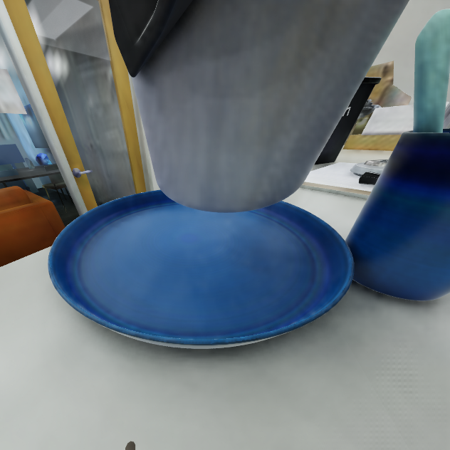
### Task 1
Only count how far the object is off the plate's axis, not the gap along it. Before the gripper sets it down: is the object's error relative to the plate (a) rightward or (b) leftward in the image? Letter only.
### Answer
a
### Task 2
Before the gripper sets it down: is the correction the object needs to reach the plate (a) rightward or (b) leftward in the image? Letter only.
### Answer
b
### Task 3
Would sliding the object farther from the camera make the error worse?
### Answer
Yes
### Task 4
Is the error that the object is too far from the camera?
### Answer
Yes
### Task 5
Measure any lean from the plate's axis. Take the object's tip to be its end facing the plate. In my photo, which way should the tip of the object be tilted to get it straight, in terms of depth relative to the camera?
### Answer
Toward the camera
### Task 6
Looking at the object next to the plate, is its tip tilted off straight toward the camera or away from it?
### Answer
Its tip is tilted off away from the camera.
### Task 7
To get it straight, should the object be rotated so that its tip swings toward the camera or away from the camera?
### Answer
Toward the camera
